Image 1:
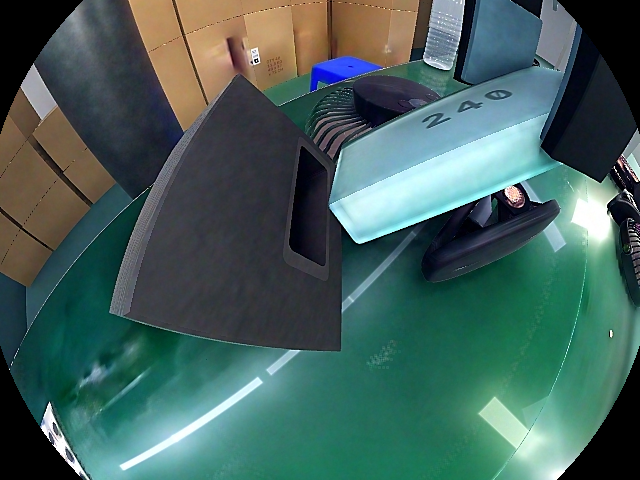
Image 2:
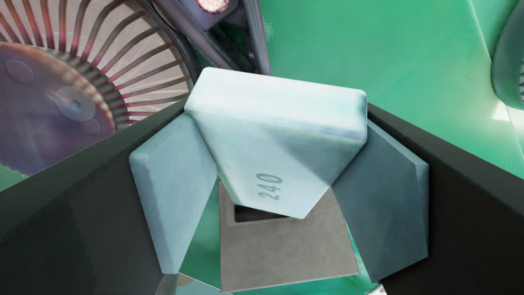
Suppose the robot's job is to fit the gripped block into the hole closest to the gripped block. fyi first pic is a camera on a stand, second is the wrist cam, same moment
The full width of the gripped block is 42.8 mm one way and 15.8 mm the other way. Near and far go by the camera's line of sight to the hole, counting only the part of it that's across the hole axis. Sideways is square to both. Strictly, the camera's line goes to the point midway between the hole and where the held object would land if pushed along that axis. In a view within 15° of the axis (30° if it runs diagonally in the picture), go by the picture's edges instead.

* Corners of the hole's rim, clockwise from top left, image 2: (232, 194), (298, 189), (303, 215), (234, 222)
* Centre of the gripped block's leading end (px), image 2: (270, 199)
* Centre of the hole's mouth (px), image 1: (312, 200)

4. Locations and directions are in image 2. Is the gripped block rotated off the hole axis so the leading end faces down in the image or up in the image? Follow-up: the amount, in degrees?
0°

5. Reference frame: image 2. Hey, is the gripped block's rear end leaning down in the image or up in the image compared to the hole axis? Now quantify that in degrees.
0°
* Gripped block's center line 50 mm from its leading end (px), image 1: (488, 124)
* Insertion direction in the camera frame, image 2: [-0.07, 0.47, 0.88]
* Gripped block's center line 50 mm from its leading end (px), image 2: (272, 165)
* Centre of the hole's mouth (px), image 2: (267, 205)
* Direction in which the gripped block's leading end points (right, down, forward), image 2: [0.02, 0.48, 0.88]

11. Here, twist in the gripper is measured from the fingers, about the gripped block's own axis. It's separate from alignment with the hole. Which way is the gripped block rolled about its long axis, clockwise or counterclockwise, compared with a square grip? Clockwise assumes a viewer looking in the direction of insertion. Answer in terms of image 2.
Clockwise
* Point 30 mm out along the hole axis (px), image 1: (391, 167)
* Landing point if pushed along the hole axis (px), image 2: (267, 204)
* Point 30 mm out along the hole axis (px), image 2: (273, 191)

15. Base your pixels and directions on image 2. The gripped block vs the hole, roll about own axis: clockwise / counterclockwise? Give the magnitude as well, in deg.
Clockwise, 19°

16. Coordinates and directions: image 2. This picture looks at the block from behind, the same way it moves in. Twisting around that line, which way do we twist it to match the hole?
Counterclockwise.
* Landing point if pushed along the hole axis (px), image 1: (312, 201)
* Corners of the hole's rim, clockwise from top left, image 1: (301, 144), (327, 170), (325, 268), (288, 248)

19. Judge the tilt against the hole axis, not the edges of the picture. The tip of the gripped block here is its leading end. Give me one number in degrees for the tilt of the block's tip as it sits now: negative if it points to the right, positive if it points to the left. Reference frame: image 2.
-5°

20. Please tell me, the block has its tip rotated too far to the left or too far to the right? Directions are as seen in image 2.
Too far to the right.
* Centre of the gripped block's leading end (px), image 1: (346, 186)
